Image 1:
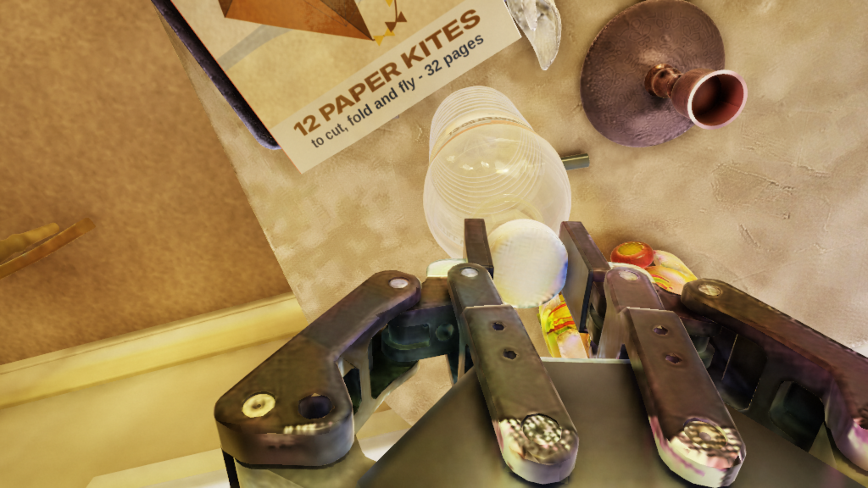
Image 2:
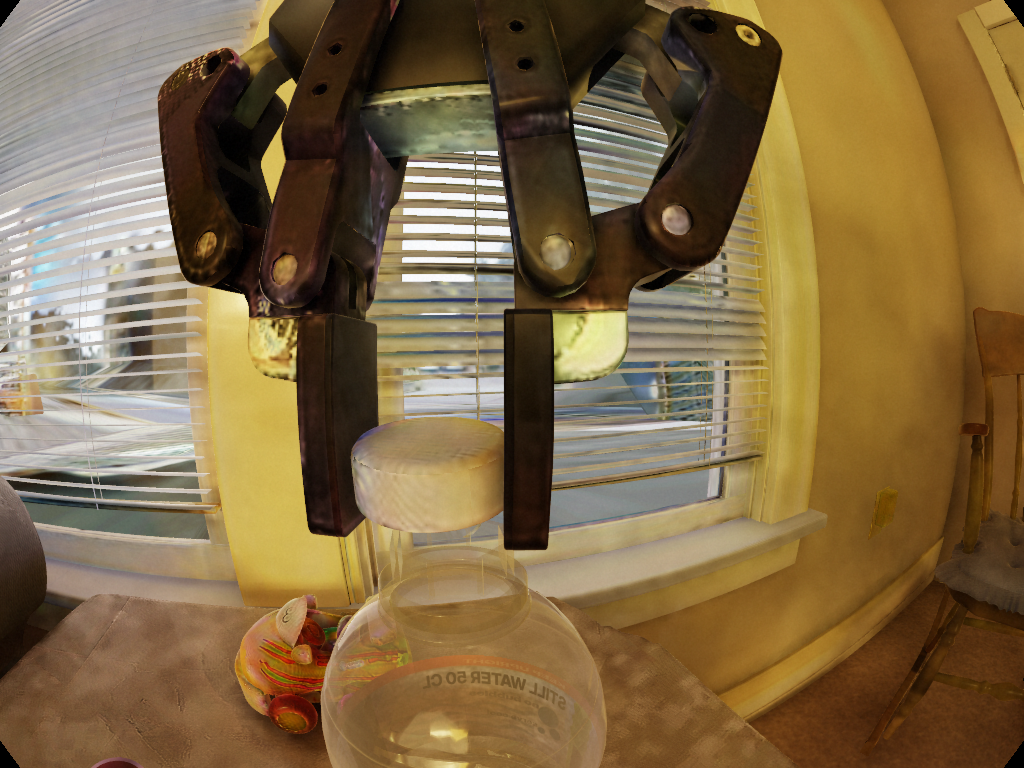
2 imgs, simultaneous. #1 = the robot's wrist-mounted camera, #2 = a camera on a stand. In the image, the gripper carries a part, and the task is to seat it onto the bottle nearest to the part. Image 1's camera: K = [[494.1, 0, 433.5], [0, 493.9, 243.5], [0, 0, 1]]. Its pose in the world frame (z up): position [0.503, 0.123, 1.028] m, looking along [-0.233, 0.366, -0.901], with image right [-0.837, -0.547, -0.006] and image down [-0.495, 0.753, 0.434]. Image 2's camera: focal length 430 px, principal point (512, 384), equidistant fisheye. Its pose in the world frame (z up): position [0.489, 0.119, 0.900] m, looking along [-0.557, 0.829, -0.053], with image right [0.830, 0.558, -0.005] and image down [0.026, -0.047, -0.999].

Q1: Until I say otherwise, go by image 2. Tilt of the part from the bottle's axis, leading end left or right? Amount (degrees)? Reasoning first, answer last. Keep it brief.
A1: Leading end at (434, 492)
10 mm back along its center line: (430, 441)
If it were straight, that would be at (432, 439)
The difference has a component of 1.6 px left
At about 5.59 px/mm, that's 1.6 / 5.59 = 0.3 mm
Its back end leans asin(0.3 / 10) = 2° that way, so its leading end points right
=> 2° right

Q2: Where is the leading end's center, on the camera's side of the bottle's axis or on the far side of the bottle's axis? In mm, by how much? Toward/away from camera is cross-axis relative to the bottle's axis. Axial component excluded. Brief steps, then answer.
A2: Image 2: leading end at (434, 492), bottle at (450, 536)
Image 1: leading end at (521, 259), bottle at (510, 246)
Let g be the gap along the axis, d the offset away from image 2's camera, and s the offset to the right in image 2
s ≈ -2.6 mm
In image 2 it looks 8.2 mm out along the axis: 0.92 g + 0.39 d + 0.01 s = 8.2
In image 1 it looks 5.4 mm out along the axis: 0.46 g + 0.88 d - 0.13 s = 5.4
Solving: g = 8.4 mm, d = 1.4 mm
=> 1.4 mm to the far side

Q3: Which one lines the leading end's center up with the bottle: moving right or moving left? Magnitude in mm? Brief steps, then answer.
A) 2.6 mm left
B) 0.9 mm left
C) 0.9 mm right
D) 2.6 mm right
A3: Leading end at (434, 492), bottle at (450, 536)
Gap along the axis ≈ 8.3 mm
Pushed straight on, it lands at (436, 533)
Its miss has a component of 14.0 px left
Scale that way ≈ 5.32 px/mm
Offset = 14.0 / 5.32 = 2.6 mm
=> D

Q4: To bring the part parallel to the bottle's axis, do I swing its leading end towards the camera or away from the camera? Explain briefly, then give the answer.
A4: Leading end at (434, 492)
10 mm back along its center line: (430, 441)
If it were straight, that would be at (432, 439)
The difference has a component of 1.6 px towards the camera
At about 1.02 px/mm, that's 1.6 / 1.02 = 1.6 mm
Its back end leans asin(1.6 / 10) = 9° that way, so its leading end points away from the camera
=> Towards
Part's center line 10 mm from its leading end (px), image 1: (526, 269)
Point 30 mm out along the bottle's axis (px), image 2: (446, 374)
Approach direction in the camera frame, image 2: [0.01, 1.00, 0.05]
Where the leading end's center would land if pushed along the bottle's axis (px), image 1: (517, 248)

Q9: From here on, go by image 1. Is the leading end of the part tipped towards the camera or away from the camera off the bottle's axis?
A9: Away

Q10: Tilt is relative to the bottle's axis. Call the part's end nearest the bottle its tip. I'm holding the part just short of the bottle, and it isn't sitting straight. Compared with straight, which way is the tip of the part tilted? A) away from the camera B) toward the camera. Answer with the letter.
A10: A
